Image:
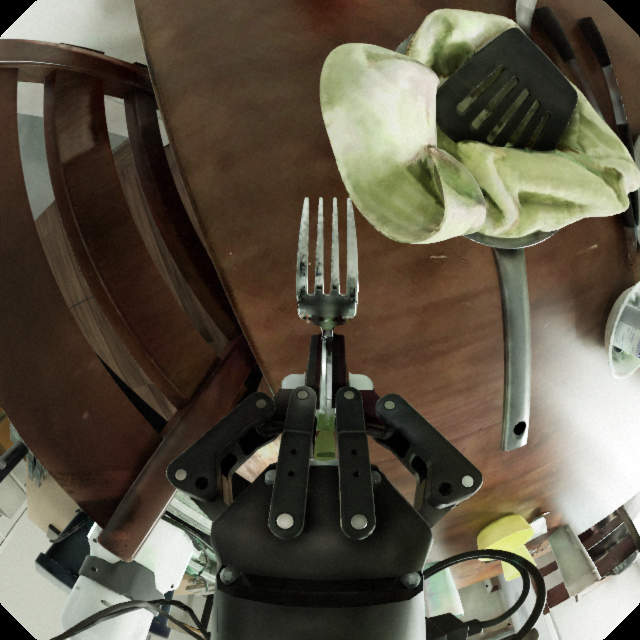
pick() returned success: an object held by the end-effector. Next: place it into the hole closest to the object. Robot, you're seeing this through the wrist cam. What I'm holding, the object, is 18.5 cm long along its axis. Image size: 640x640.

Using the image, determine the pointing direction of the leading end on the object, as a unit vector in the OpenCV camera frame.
[0.01, 0.74, 0.68]

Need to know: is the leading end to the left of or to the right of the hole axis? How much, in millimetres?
left, 4 mm

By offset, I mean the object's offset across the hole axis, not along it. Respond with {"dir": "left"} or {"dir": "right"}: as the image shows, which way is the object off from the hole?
{"dir": "left"}

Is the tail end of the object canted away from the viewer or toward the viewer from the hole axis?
toward

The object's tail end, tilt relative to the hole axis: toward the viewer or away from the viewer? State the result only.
toward

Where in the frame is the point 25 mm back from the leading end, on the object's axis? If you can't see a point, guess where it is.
(325, 416)

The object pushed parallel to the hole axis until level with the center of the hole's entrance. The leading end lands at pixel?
(324, 452)

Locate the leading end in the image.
(325, 430)

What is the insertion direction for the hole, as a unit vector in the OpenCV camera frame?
[-0.02, 0.94, 0.35]

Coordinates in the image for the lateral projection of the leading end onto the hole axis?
(330, 431)

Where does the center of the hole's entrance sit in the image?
(329, 454)

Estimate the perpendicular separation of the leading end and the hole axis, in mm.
4 mm
